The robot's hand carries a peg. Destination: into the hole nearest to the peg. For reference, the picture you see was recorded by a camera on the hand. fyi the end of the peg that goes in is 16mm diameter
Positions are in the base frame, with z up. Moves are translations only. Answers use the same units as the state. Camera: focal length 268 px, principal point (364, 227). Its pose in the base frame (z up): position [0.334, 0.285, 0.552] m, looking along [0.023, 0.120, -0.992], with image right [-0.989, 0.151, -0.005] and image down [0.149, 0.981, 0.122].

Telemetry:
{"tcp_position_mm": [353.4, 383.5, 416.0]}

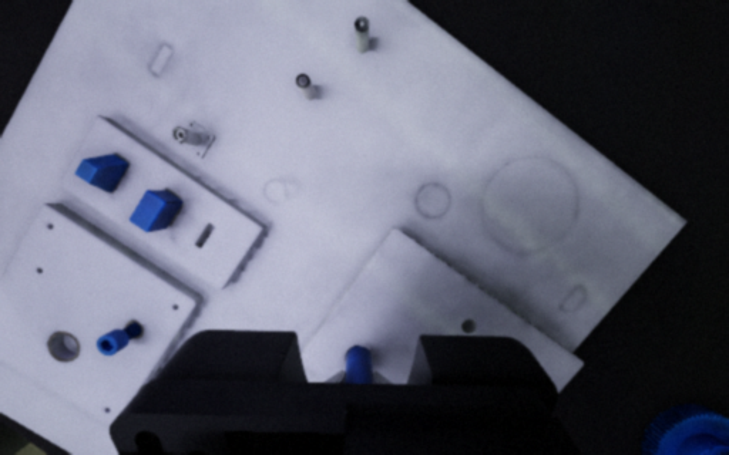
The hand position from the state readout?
[353.4, 383.5, 416.0]
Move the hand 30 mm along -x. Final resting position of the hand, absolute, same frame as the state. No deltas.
[323.4, 383.5, 416.0]
